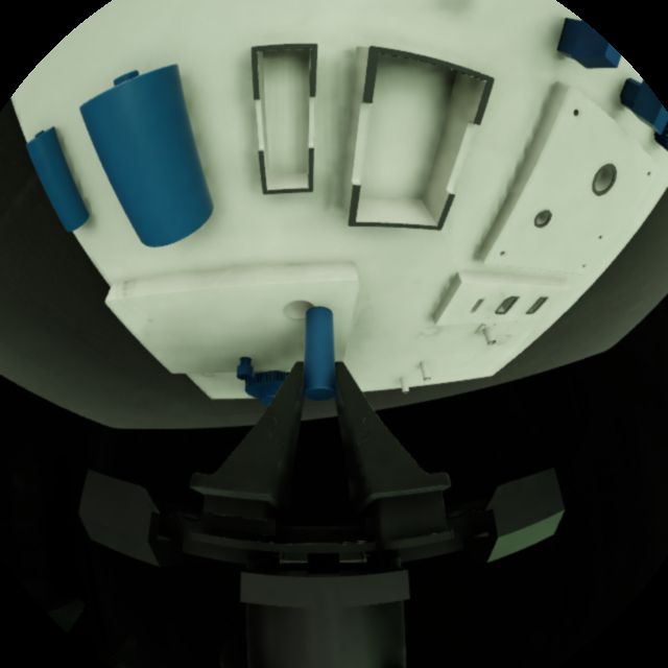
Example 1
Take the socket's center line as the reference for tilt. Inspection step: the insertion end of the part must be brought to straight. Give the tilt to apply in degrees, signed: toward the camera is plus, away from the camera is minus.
5.0°
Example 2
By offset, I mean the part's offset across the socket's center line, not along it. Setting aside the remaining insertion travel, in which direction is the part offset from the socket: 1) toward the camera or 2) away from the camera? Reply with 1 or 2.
2
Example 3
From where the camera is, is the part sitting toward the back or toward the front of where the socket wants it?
back
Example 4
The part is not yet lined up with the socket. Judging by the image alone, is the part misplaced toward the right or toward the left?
Toward the right
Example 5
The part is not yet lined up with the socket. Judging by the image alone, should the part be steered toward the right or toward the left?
Toward the left
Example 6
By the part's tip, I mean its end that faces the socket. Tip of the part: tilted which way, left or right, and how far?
3.8° to the right
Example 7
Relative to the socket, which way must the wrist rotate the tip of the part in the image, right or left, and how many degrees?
Left, 3.8 degrees
